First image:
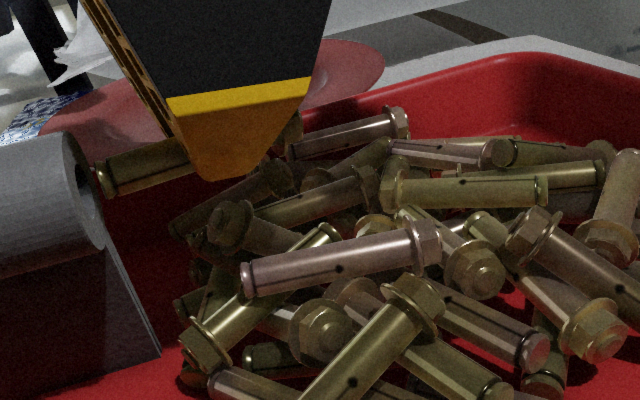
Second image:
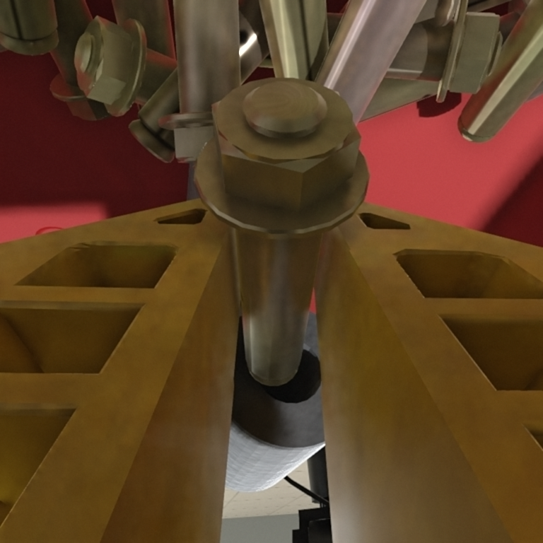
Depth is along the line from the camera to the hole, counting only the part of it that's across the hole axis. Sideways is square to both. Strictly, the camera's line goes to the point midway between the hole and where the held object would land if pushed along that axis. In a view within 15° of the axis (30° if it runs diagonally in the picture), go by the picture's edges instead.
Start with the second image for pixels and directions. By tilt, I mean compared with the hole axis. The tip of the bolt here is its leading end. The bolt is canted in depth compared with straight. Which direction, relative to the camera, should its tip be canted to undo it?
Toward the camera

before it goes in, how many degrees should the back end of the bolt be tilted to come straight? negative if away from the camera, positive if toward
-6°

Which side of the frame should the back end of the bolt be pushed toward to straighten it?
Right

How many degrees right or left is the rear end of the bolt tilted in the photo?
10° left.

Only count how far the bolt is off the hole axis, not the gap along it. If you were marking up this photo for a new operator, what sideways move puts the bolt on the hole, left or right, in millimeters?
Right, 3.7 mm

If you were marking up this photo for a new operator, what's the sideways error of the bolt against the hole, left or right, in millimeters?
Left, 3.7 mm

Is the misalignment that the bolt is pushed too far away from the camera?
No

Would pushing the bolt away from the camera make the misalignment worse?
No

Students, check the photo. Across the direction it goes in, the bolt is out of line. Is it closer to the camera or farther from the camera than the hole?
Closer
